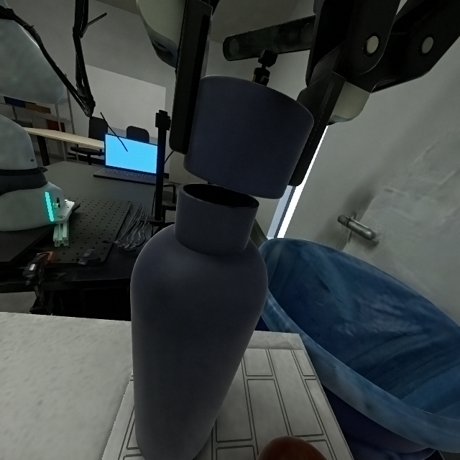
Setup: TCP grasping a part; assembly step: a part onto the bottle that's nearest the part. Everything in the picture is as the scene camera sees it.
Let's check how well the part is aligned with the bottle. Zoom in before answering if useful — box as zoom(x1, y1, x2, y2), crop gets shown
zoom(130, 80, 330, 280)
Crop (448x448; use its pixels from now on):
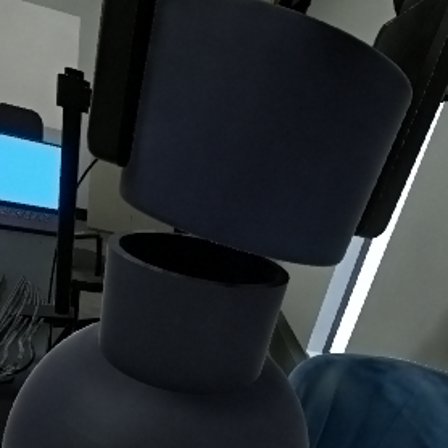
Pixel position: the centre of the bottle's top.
x=201, y=254
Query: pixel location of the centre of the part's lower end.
x=232, y=226
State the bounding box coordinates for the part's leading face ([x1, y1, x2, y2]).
[117, 191, 340, 269]
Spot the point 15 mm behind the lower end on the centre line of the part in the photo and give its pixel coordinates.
x=257, y=141
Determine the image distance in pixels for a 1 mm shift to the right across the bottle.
5.0
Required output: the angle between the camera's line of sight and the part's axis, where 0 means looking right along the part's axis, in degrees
82
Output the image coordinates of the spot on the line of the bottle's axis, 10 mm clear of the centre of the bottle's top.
x=211, y=203
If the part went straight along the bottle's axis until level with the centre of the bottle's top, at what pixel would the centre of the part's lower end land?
x=223, y=262
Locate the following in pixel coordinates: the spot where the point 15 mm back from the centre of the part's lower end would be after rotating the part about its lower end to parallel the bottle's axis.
x=251, y=139
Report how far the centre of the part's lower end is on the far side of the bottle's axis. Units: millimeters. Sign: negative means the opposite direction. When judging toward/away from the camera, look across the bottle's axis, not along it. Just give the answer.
-2.5
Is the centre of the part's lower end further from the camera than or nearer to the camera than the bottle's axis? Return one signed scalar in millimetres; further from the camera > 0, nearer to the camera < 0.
-2.5
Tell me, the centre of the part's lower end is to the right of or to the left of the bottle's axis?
Right
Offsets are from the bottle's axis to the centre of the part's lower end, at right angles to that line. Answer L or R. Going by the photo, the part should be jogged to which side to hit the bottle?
L
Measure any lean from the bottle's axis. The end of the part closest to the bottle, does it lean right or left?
It leans left.
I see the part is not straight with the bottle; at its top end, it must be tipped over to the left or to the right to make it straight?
It must be tipped to the left.
